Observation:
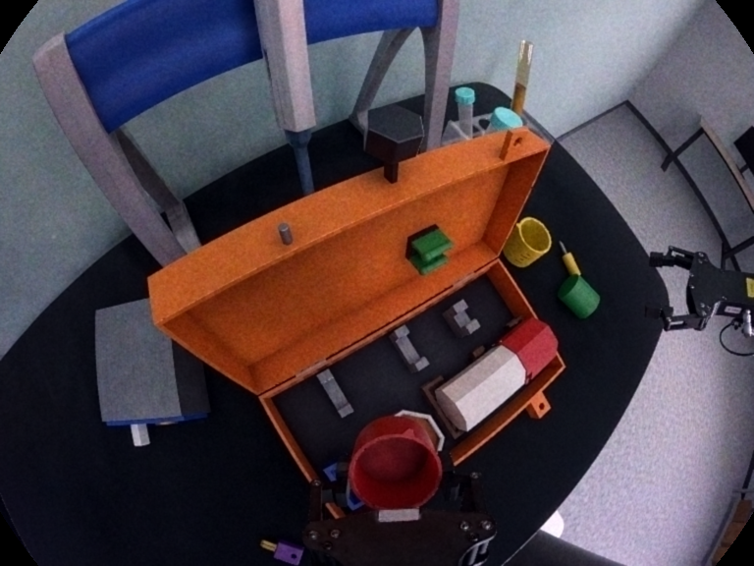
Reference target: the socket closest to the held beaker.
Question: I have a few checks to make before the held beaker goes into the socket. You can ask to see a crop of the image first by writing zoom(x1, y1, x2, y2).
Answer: zoom(250, 330, 480, 560)
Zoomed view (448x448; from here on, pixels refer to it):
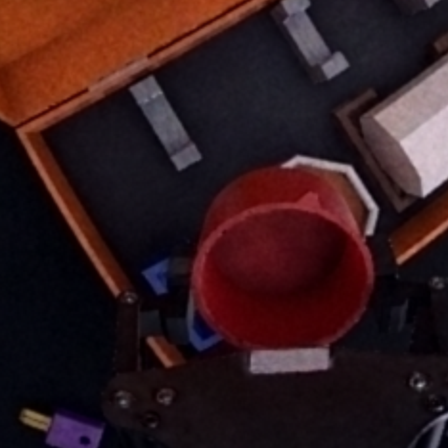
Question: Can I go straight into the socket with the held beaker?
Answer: Not yet. Tilt the held beaker's rear end 9.0 degrees to the right and 10.2 degrees toward the top of the picture, pivoting on its leading end. Move the held beaker 27.0 mm to the right and 8.6 mm toward the bottom of the picture. Then guide it straight in.
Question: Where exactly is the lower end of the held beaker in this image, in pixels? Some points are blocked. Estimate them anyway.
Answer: (278, 236)
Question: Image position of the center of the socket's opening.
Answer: (309, 225)
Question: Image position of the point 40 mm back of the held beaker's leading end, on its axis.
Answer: (282, 281)
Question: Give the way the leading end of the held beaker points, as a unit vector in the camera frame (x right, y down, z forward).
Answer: [0.02, 0.17, 0.98]
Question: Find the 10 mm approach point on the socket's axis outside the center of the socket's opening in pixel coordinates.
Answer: (314, 229)
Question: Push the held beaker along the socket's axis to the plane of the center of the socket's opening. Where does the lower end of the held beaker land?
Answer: (253, 211)
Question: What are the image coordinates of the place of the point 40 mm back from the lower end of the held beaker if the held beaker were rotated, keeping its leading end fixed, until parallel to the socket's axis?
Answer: (303, 260)
